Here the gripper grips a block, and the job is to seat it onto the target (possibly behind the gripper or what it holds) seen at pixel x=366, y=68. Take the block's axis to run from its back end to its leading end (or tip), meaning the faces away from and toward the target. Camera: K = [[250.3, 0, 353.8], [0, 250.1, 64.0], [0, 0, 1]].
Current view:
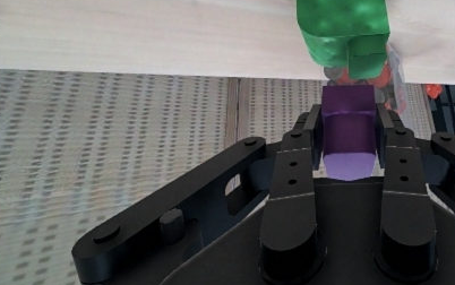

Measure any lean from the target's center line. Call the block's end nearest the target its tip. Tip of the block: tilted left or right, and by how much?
Right by 3°
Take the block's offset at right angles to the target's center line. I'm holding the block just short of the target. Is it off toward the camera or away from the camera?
It's off toward the camera.
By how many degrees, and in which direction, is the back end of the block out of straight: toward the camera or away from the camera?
19°, toward the camera
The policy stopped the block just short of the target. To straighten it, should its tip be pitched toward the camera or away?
Its tip should be pitched toward the camera.
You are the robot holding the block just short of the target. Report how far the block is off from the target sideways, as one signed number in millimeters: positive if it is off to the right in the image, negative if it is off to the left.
-15.9 mm
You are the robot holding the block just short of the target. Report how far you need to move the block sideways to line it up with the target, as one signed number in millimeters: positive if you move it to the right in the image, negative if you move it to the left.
+15.9 mm
